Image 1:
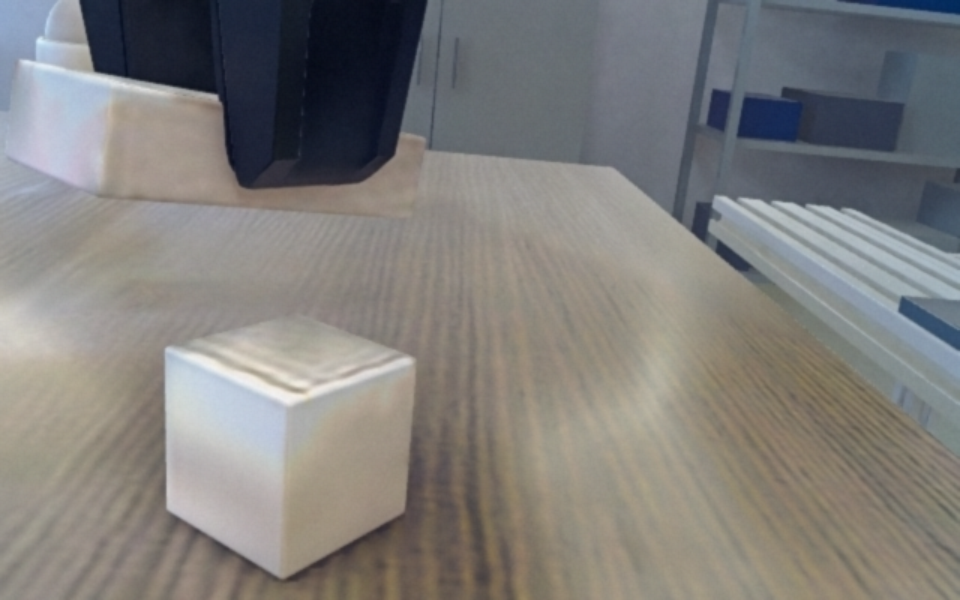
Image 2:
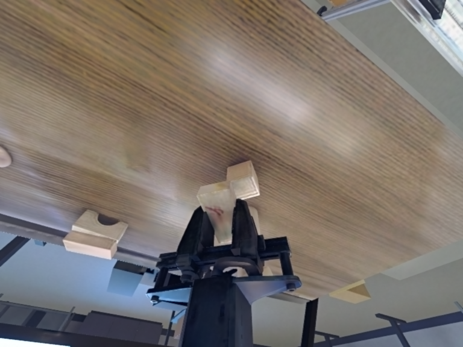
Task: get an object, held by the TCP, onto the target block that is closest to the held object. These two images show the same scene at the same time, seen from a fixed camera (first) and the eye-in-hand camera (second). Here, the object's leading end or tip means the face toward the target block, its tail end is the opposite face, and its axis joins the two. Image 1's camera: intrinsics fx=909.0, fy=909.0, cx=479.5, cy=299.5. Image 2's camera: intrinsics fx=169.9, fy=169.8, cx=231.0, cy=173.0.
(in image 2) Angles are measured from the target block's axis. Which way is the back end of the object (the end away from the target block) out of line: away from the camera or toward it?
Toward it
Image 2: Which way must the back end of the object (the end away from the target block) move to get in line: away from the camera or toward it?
Away from the camera
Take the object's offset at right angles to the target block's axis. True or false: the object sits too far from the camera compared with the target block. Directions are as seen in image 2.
True
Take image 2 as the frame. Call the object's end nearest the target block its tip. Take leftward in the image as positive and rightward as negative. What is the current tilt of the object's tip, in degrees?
-2°
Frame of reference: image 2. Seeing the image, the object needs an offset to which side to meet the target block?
The right
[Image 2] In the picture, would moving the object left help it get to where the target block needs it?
No
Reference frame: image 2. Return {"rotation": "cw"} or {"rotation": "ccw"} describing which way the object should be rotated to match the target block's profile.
{"rotation": "ccw"}
